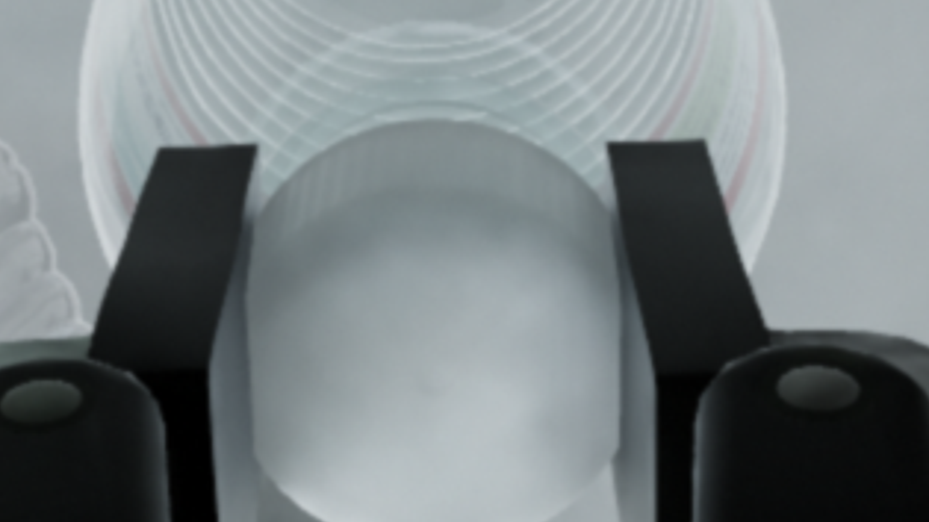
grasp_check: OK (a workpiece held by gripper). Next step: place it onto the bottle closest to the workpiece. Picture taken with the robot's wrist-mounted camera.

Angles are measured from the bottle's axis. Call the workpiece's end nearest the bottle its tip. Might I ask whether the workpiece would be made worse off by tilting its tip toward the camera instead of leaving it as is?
Yes
